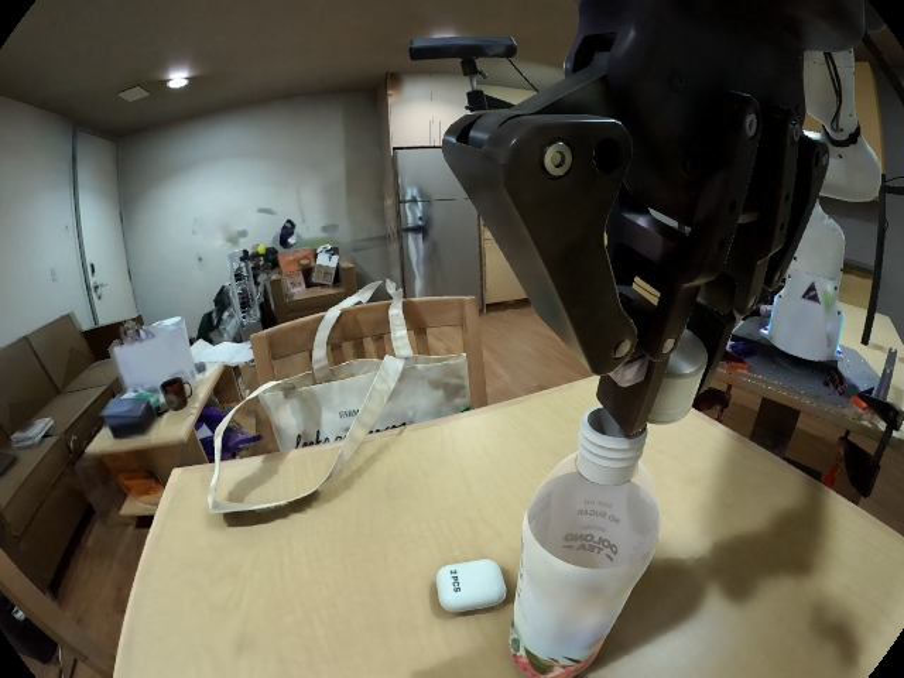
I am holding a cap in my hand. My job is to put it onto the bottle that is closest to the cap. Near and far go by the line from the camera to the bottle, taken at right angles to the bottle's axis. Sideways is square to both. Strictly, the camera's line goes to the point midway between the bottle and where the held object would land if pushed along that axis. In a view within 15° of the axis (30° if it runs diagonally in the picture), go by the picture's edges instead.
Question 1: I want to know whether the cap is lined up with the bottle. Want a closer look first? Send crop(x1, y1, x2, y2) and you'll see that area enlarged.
crop(540, 280, 770, 510)
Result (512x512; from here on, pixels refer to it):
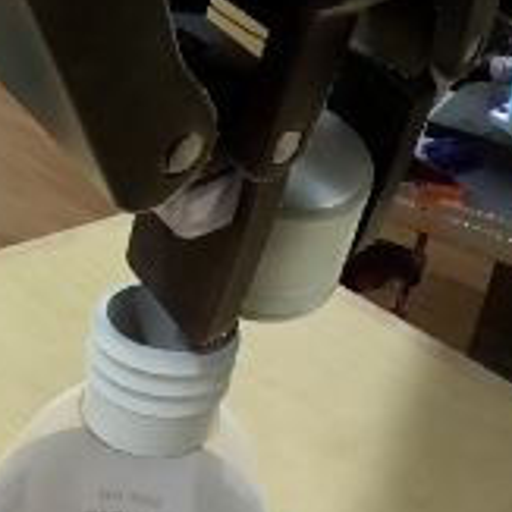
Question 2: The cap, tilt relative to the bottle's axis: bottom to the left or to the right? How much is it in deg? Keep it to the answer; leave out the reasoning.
Left, 4°
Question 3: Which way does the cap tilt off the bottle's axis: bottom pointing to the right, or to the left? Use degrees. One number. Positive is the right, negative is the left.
-4
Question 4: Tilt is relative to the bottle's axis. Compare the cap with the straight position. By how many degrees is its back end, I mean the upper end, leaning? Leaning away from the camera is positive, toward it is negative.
-17°
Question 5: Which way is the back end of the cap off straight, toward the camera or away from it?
Toward the camera, by 17°.
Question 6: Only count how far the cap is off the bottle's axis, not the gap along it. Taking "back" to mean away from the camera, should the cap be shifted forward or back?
forward
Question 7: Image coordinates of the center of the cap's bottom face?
(254, 252)
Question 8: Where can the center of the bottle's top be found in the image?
(168, 314)
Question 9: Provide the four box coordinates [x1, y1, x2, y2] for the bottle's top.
[96, 278, 238, 357]
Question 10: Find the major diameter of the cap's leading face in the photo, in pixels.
177 px
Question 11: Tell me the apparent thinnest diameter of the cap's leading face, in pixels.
128 px
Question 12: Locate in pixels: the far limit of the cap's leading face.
(262, 192)
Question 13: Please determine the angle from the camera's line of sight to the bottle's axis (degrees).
58°
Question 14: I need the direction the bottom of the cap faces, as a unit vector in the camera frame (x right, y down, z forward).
[0.14, 0.79, 0.60]
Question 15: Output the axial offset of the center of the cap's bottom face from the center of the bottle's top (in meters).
0.0090 m
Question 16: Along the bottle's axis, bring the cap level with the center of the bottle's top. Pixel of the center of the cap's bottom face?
(245, 296)
